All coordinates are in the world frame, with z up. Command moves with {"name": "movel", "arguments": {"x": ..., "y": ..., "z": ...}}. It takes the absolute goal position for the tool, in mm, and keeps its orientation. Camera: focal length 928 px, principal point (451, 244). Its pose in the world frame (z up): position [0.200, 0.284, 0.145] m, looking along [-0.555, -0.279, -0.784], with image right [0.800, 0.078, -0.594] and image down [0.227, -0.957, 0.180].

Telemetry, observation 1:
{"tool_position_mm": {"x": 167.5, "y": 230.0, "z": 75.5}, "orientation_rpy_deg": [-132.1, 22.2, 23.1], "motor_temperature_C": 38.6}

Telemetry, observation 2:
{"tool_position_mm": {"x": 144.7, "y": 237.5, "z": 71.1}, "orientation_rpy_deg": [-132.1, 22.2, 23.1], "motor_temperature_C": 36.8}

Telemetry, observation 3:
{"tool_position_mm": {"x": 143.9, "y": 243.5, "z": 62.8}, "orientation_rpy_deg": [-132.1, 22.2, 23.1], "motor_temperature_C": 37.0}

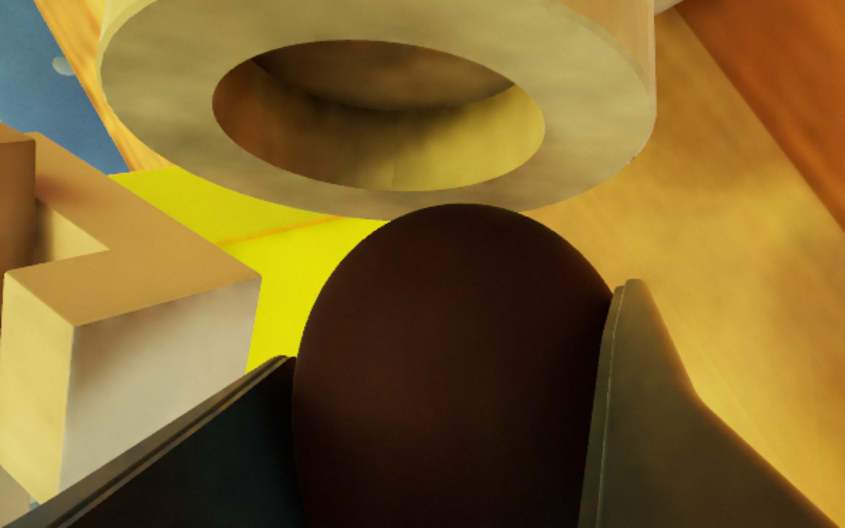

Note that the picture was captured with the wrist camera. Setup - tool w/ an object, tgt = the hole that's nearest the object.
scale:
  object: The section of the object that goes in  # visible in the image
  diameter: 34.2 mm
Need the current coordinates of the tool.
{"x": 143.9, "y": 243.5, "z": 62.8}
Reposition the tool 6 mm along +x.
{"name": "movel", "arguments": {"x": 149.9, "y": 243.5, "z": 62.8}}
